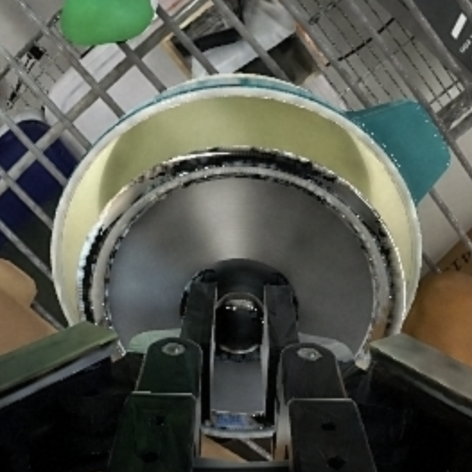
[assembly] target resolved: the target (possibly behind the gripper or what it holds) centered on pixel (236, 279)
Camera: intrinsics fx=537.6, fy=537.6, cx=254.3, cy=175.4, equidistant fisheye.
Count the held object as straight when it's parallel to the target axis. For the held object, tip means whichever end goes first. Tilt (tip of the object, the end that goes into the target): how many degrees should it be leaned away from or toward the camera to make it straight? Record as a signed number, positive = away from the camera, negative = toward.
-5°

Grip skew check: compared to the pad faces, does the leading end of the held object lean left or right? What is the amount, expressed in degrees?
Right, 1°

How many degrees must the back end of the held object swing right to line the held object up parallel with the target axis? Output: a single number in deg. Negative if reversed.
3

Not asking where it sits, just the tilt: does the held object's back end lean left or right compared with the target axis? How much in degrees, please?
Left, 3°
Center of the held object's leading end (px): (240, 306)
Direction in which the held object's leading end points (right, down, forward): [0.00, -0.24, 0.97]
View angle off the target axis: 30°
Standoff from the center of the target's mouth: 16.2 mm
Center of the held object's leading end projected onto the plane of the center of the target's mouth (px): (238, 280)
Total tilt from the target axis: 6°
